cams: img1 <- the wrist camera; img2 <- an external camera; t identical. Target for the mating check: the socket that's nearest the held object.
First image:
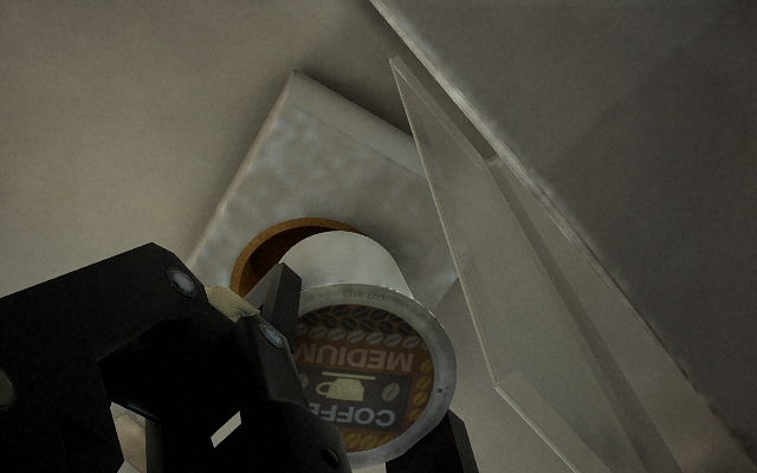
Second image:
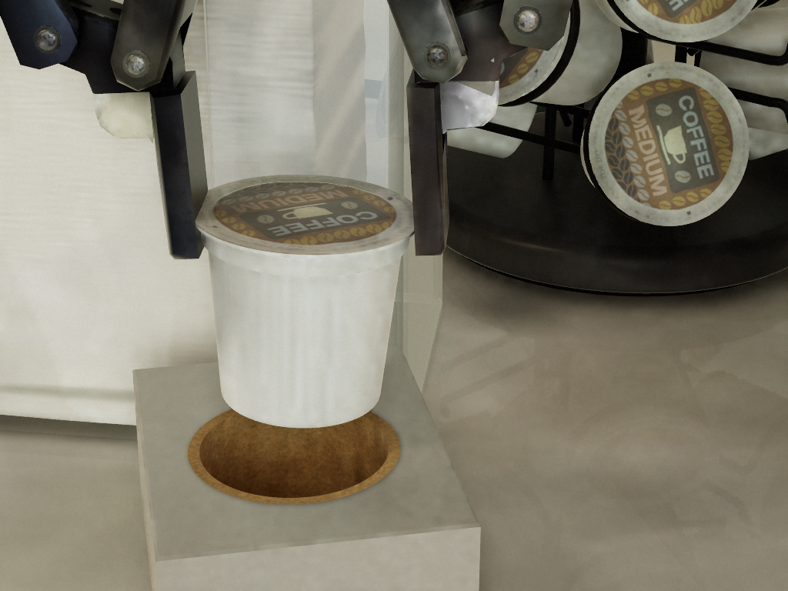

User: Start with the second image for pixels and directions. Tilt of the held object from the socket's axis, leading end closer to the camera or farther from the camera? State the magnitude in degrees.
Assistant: 2° closer
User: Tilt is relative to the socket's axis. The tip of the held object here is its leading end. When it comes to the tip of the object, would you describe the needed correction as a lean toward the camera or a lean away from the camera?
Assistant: Away
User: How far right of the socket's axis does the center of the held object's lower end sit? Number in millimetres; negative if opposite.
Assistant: +2
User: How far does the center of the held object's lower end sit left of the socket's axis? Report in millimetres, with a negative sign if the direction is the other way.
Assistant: -2
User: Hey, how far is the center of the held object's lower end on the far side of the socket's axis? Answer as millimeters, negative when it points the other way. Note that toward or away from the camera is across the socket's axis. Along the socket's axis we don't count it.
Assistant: +9
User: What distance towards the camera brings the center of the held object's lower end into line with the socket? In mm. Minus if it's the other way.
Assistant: +9
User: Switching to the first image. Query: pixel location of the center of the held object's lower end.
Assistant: (336, 289)
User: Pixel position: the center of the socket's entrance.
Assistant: (313, 293)
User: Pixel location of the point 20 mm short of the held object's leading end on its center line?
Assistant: (340, 326)
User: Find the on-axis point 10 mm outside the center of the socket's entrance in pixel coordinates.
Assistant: (311, 310)
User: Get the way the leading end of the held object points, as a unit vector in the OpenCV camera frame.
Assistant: [-0.10, -0.41, 0.91]
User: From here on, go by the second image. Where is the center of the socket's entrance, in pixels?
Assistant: (294, 447)
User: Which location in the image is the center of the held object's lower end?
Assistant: (300, 393)
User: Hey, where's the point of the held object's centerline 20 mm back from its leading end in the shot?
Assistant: (303, 314)
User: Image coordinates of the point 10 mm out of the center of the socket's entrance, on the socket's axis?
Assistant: (293, 409)
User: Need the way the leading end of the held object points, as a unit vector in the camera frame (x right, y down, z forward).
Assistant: [-0.05, 0.92, 0.39]
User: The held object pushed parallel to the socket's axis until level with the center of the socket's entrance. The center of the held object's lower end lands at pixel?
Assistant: (301, 427)
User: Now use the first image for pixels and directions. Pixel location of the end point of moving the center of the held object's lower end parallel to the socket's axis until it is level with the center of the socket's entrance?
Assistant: (336, 274)
